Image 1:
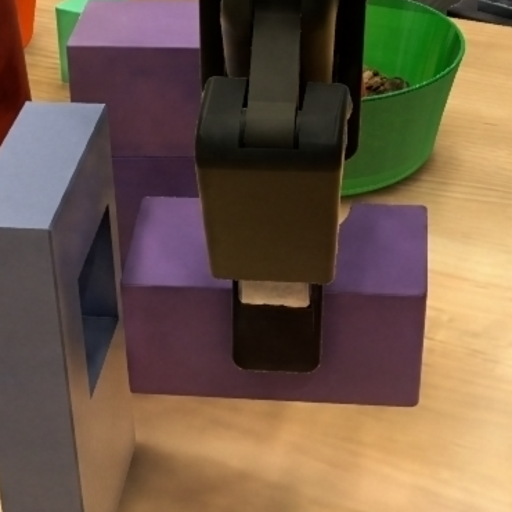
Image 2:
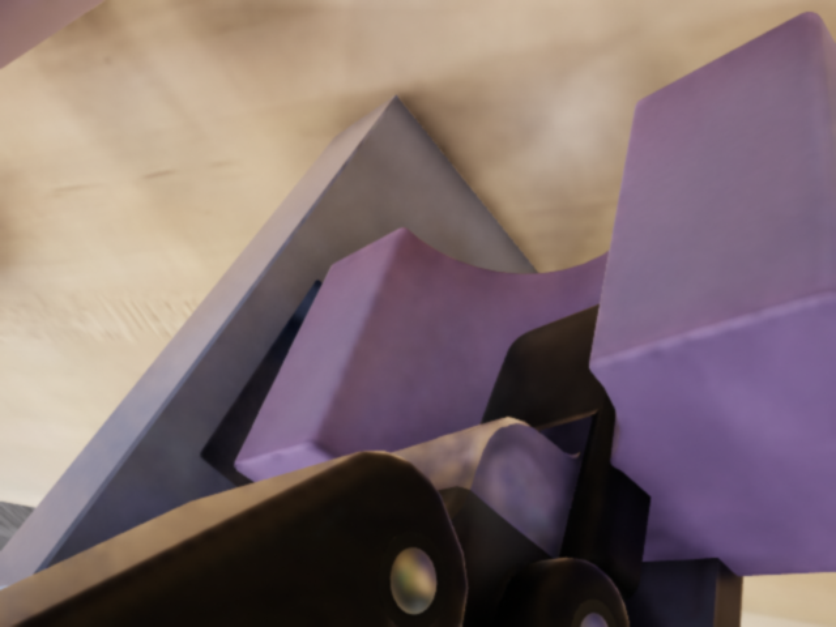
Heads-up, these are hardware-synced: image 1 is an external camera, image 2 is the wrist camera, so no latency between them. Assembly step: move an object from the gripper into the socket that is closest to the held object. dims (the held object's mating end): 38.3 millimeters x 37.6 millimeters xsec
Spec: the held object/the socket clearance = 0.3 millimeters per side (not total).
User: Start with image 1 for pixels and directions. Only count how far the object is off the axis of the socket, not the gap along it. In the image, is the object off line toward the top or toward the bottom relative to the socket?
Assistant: Toward the top

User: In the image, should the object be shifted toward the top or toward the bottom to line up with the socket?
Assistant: Toward the bottom
